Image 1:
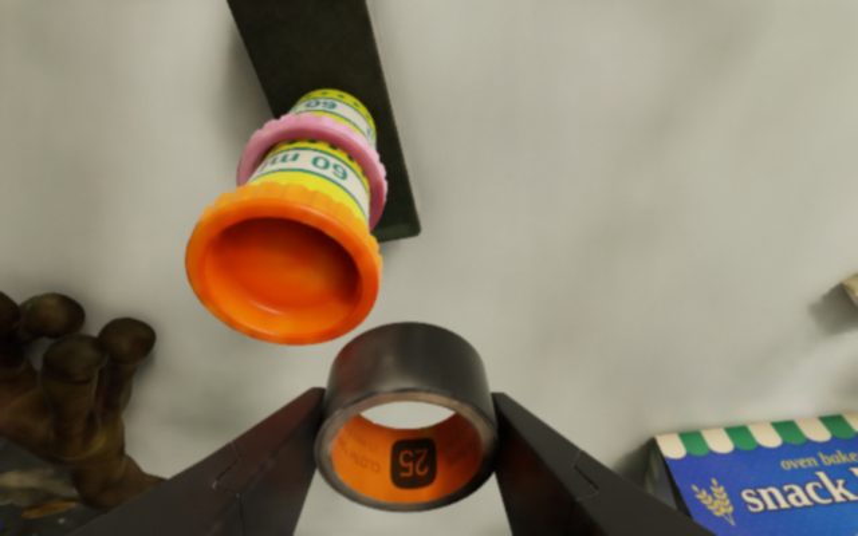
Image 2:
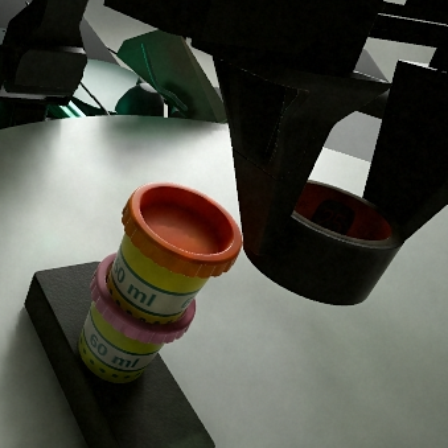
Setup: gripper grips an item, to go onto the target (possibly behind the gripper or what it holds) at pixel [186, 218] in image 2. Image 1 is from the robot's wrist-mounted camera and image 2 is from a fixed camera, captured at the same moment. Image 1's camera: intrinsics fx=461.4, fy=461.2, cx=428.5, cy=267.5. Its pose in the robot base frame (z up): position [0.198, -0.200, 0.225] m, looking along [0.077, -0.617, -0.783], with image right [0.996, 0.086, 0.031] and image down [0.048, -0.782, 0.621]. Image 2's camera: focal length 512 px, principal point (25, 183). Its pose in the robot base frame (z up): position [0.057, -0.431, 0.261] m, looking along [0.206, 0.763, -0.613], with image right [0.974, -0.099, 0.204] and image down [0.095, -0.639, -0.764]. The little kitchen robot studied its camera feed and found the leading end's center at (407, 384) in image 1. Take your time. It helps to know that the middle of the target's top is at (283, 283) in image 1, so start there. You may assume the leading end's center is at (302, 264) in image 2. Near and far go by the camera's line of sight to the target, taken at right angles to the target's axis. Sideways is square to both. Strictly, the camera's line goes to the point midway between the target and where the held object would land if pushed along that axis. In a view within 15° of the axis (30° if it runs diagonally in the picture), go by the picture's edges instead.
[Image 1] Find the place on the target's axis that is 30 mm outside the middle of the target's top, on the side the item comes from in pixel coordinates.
(253, 375)
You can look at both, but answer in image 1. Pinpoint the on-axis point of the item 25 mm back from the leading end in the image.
(406, 455)
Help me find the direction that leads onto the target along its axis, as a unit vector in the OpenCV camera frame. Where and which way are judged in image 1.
[-0.03, -0.62, 0.78]
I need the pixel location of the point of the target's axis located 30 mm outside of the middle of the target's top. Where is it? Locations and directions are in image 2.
(216, 162)
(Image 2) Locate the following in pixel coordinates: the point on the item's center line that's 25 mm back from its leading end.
(332, 209)
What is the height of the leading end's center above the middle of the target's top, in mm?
8.2 mm
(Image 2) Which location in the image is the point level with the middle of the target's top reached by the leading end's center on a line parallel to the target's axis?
(291, 277)
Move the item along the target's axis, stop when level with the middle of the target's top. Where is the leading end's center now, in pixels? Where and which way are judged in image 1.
(407, 362)
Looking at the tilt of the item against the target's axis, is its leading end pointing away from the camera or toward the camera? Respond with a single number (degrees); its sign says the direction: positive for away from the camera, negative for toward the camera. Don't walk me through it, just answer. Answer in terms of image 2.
-6
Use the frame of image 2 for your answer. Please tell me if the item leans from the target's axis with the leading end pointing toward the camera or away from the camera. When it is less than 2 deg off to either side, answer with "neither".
toward
